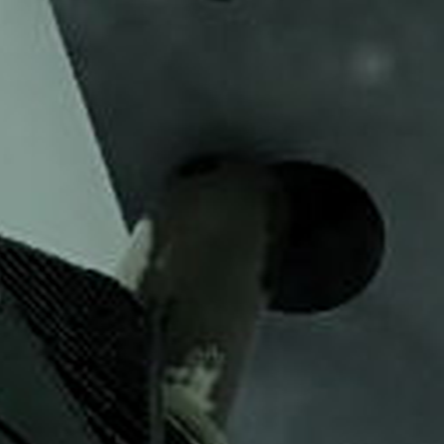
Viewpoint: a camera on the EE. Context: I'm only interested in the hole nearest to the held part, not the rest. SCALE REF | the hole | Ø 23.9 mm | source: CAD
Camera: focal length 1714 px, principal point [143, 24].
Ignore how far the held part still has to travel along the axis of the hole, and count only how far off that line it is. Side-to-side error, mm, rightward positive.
-10.5 mm
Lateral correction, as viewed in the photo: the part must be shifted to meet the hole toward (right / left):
Right
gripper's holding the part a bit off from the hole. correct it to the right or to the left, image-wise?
to the right
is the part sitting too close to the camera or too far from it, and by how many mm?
too close to the camera, 3.1 mm
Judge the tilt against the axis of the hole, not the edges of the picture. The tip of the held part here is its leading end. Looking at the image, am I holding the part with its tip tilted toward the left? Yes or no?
No
